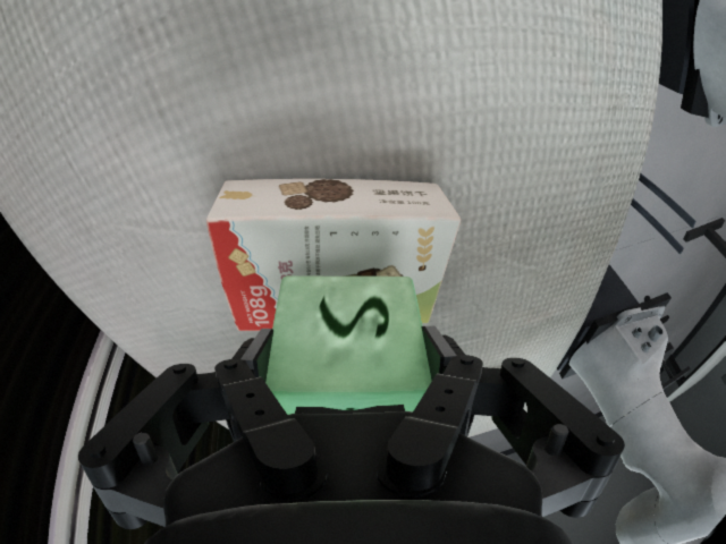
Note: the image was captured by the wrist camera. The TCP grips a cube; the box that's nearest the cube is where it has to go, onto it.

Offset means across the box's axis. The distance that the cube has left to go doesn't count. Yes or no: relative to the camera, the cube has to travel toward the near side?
Yes

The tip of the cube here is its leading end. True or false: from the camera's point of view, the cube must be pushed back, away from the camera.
False

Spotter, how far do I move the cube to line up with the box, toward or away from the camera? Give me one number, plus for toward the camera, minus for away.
+5.7 mm

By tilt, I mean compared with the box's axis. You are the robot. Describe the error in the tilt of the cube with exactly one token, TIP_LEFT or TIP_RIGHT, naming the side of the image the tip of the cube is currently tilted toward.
TIP_RIGHT

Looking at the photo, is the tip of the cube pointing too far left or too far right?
It's pointing too far right.

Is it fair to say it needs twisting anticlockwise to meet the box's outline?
No

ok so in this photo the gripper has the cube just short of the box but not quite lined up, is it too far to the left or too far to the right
too far to the right
